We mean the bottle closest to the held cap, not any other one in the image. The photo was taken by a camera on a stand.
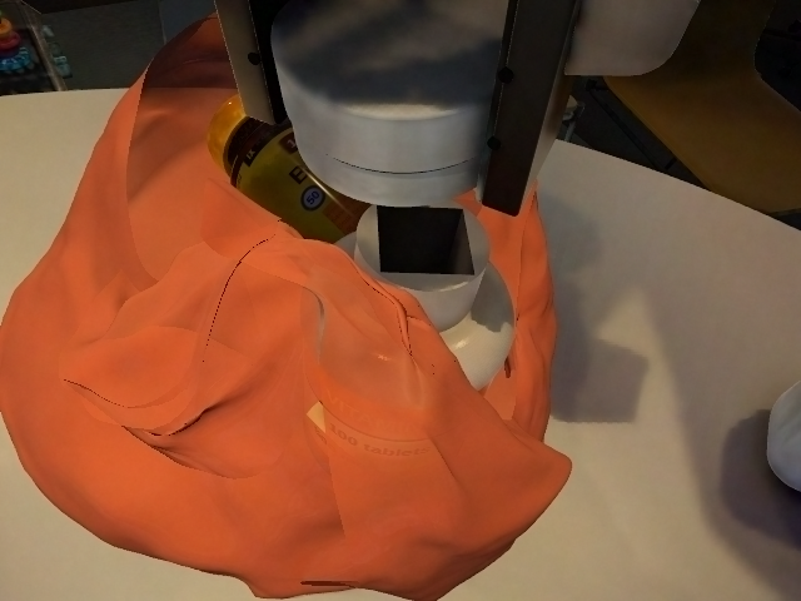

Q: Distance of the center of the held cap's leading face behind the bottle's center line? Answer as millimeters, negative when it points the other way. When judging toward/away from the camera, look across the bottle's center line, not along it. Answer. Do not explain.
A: -6.4

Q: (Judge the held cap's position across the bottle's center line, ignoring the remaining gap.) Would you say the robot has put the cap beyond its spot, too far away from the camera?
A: No

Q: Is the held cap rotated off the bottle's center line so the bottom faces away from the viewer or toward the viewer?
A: away

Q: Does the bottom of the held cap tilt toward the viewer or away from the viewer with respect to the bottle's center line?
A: away

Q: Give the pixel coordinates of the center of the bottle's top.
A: (424, 238)

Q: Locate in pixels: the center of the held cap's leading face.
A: (403, 123)

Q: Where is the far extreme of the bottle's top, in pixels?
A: (431, 193)

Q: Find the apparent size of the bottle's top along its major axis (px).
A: 135

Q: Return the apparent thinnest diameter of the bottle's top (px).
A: 97

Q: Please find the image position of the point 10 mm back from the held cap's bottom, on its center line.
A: (403, 75)

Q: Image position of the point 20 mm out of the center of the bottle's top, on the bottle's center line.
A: (439, 170)

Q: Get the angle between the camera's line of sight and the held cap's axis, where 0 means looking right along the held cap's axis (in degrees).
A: 48

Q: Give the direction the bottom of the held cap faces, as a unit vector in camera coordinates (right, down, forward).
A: [0.01, 0.52, 0.86]

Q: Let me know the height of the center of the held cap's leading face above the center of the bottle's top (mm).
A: 33.9

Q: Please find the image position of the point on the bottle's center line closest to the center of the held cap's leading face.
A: (452, 111)

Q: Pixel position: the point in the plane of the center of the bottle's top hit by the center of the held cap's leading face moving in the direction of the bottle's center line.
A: (383, 251)

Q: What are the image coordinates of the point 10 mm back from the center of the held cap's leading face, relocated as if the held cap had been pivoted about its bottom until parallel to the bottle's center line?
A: (411, 71)

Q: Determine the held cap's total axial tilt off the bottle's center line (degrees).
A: 10
